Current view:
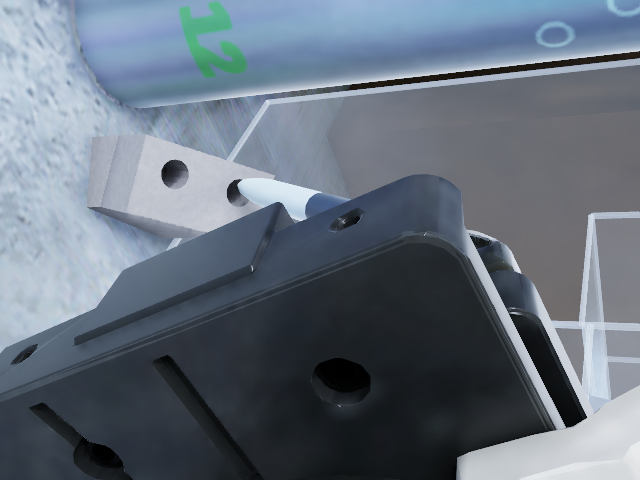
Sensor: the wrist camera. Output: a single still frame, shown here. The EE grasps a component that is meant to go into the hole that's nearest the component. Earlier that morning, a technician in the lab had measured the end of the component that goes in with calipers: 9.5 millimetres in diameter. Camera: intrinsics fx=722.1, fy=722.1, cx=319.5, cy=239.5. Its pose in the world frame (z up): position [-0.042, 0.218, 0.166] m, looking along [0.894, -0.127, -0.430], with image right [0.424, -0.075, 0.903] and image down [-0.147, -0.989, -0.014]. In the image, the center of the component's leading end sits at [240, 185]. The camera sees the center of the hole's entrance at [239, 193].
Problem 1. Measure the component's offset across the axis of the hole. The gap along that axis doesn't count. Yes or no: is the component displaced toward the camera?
Yes
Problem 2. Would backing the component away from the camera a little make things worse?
No
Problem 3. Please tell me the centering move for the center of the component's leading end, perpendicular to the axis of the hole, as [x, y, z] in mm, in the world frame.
[2.7, -3.8, 1.4]
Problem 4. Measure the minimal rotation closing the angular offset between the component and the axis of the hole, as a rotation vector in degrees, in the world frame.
[-2, 9, -1]
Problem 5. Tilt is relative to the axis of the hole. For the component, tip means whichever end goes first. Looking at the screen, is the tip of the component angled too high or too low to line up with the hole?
Too high
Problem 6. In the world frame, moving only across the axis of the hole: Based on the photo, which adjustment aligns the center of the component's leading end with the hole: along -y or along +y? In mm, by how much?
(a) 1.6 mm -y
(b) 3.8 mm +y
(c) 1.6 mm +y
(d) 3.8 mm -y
d
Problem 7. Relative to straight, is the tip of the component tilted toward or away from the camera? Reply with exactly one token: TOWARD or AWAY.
AWAY
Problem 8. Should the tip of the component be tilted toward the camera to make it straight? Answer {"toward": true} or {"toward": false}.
{"toward": true}
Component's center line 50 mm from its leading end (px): [291, 200]
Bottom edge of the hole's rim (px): [237, 207]
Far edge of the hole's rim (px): [251, 194]
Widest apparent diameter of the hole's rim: 28 px
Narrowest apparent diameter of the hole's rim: 25 px
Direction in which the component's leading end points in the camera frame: [-0.43, -0.17, 0.89]
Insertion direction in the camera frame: [-0.56, -0.11, 0.82]
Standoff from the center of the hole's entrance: 7.4 mm
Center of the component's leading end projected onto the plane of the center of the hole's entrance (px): [231, 184]
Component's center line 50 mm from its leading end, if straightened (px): [311, 193]
